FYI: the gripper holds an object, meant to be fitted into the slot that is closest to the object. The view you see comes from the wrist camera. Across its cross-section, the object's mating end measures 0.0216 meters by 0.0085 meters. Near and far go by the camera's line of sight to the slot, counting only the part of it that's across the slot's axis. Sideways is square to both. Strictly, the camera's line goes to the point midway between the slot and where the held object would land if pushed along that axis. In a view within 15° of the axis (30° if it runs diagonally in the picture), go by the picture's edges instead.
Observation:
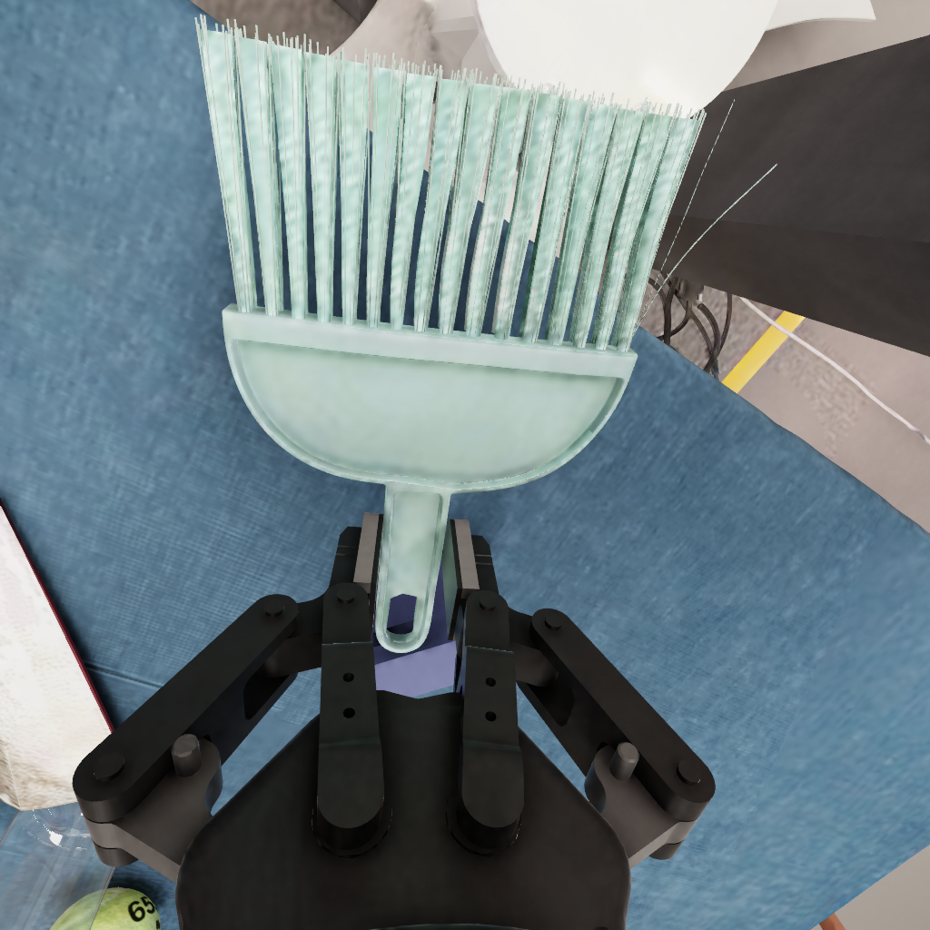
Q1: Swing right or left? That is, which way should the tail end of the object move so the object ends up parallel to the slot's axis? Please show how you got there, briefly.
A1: Leading end at (399, 646)
50 mm back along its center line: (410, 548)
If it were straight, that would be at (354, 551)
The difference has a component of 50.7 px right
At about 2.79 px/mm, that's 50.7 / 2.79 = 18.2 mm
Its tail end leans asin(18.2 / 50) = 21° that way, so its leading end points left
Answer: left
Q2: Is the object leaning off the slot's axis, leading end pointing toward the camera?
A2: no
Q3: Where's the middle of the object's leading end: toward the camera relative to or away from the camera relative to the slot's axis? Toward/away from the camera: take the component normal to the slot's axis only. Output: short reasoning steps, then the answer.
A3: Leading end at (399, 646), slot at (397, 632)
Gap along the axis ≈ 2.0 mm
Pushed straight in, it lands at (401, 649)
Its miss has a component of 16.9 px toward the camera
Scale that way ≈ 1.62 px/mm
Offset = 16.9 / 1.62 = 10.4 mm
Answer: toward
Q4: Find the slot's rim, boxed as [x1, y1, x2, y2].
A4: [372, 617, 422, 647]
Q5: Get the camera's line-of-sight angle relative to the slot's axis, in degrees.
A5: 49 degrees
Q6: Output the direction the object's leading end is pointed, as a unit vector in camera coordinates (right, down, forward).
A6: [-0.13, 0.87, 0.48]
